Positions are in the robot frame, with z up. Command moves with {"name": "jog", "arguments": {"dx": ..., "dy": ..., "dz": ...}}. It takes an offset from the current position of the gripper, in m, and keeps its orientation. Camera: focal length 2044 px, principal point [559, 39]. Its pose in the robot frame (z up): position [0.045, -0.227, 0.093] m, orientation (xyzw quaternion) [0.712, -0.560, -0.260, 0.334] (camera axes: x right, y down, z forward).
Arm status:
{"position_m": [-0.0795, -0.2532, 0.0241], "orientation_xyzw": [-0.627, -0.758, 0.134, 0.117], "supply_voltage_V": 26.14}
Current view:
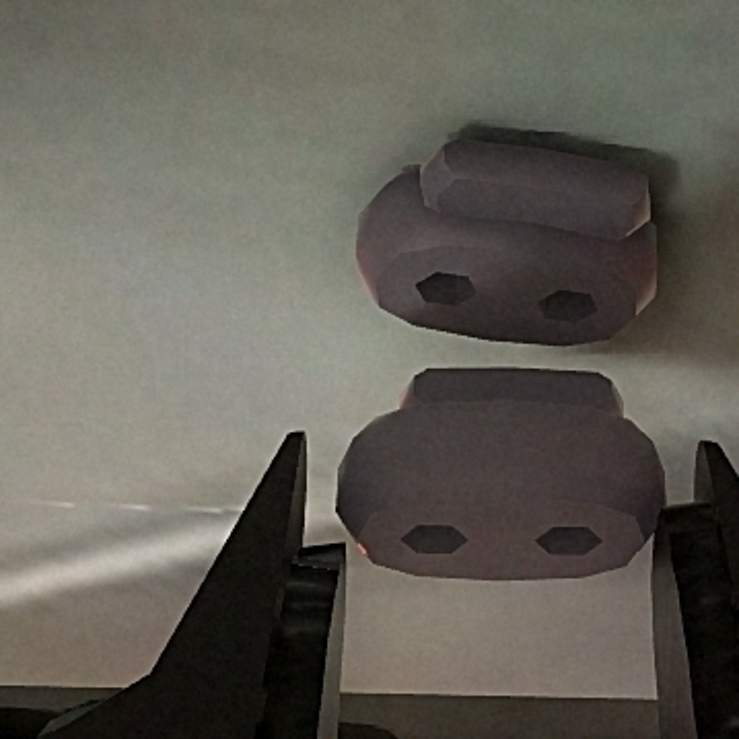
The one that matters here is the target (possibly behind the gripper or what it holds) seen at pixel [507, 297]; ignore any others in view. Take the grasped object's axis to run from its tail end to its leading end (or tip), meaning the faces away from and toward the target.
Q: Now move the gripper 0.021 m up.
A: {"name": "jog", "arguments": {"dx": 0.0000, "dy": 0.0000, "dz": 0.0210}}
